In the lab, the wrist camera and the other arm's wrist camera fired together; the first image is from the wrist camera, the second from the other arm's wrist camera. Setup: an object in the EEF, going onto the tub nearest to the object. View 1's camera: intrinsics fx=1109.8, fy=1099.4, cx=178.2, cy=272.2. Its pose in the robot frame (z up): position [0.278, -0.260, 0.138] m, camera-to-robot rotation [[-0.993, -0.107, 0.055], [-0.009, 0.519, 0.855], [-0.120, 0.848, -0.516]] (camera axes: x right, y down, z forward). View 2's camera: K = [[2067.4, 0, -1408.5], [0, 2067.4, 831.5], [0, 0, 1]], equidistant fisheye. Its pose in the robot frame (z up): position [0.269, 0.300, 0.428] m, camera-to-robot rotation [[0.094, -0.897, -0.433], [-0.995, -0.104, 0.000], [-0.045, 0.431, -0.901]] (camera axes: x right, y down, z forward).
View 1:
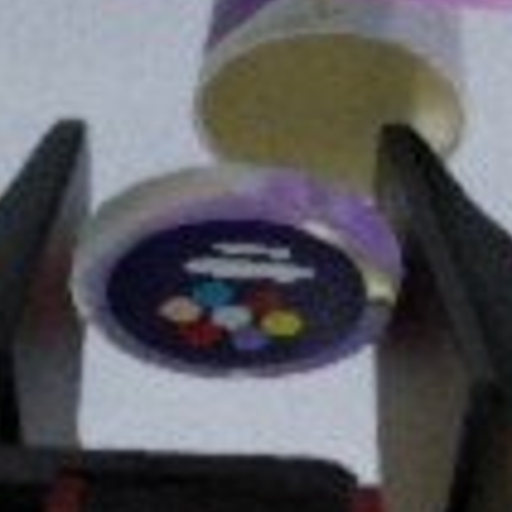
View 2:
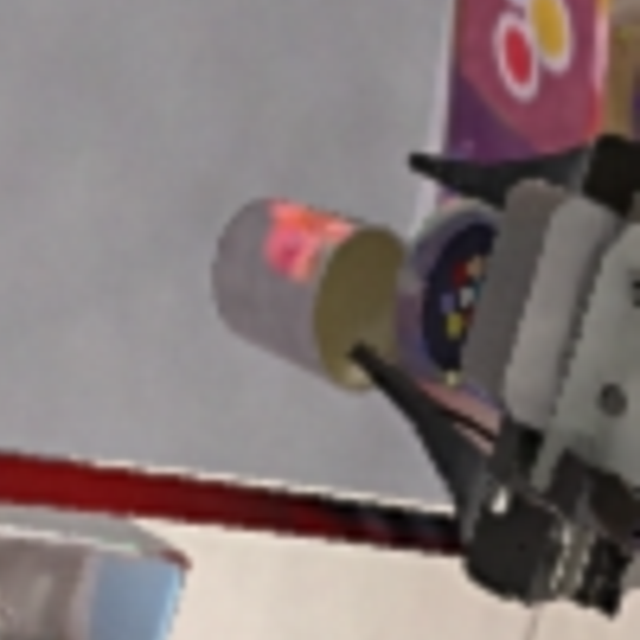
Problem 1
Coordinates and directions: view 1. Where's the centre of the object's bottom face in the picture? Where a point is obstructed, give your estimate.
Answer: (236, 270)
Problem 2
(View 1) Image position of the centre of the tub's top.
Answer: (328, 124)
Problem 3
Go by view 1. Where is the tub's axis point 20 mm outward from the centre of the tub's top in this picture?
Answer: (321, 227)
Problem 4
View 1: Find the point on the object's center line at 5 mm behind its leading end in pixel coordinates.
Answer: (235, 298)
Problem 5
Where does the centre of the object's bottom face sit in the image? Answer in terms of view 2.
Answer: (453, 292)
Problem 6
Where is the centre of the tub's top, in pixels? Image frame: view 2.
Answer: (368, 310)
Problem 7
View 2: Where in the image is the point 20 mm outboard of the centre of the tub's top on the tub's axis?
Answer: (419, 330)
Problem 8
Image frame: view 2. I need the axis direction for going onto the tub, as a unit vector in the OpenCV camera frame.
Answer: [0.04, -0.43, 0.90]
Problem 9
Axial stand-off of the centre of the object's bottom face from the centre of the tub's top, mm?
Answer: 28.8 mm
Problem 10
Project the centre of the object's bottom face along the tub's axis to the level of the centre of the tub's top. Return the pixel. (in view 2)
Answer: (378, 264)
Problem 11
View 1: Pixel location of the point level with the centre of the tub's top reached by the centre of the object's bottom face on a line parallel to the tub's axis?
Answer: (253, 119)
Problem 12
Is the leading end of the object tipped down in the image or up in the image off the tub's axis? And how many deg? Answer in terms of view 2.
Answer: 4° up
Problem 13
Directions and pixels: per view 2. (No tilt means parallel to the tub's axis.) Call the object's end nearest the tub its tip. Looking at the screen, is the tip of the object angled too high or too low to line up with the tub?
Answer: Too high
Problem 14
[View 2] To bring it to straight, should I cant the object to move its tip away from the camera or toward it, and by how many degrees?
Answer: Tip away from the camera, 4°
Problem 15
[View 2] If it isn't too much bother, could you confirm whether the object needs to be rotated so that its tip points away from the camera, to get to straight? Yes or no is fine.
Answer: Yes
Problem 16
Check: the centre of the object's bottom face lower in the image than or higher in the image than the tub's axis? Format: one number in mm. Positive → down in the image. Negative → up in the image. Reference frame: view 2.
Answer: -11.9
